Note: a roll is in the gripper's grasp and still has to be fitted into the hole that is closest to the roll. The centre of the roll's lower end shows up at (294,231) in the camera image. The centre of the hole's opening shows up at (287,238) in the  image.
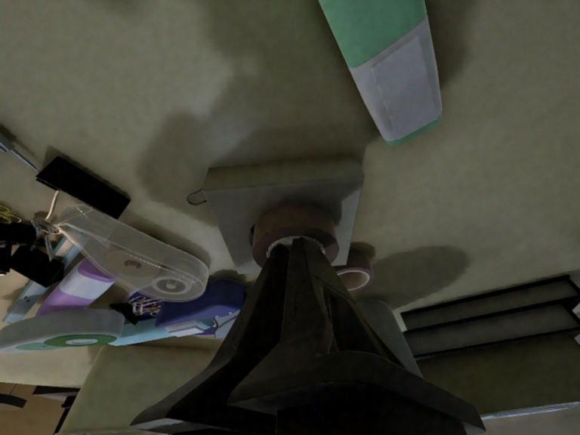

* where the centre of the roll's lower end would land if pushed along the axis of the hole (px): (294,229)
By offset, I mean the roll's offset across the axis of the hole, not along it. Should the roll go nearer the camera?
No
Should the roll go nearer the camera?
No
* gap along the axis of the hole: 1 mm
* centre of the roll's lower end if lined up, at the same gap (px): (288,240)
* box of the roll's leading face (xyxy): [254, 201, 333, 254]
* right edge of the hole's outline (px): (326,235)
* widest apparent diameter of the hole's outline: 78 px
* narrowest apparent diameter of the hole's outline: 49 px
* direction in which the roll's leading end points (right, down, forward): [-0.04, -0.72, 0.69]
